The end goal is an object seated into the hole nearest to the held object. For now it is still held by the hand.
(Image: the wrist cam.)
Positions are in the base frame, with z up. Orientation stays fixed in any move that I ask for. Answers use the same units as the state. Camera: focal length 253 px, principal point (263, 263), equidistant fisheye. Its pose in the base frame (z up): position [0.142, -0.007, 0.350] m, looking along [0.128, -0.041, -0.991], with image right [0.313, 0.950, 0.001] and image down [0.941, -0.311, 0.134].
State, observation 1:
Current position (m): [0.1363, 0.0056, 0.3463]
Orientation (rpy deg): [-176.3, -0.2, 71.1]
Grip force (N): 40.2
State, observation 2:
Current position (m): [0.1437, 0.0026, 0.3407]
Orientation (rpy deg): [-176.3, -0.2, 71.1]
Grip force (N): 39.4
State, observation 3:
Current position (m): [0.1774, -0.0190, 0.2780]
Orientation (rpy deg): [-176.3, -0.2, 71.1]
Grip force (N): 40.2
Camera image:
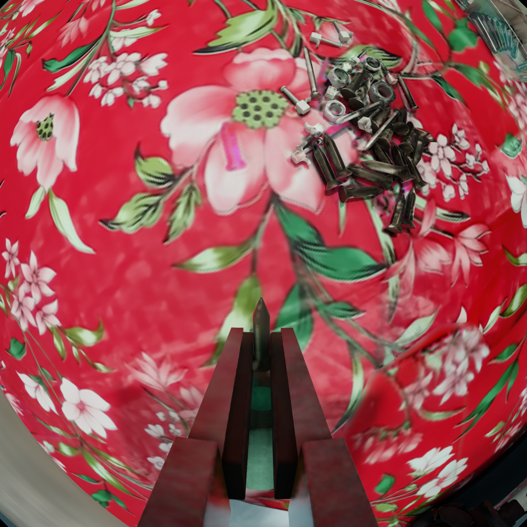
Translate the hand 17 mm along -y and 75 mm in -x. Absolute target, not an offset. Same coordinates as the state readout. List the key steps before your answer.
Now at [0.1774, -0.0190, 0.2780]
Move by [-0.0750, -0.0170, 0.0000]
x: 0.1774 - 0.0750 = 0.1024
y: -0.0190 - 0.0170 = -0.0360
z: 0.2780 + 0.0000 = 0.2780
Answer: [0.1024, -0.0360, 0.2780]
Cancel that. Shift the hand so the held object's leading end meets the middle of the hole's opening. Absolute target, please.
[0.1840, -0.0211, 0.2873]
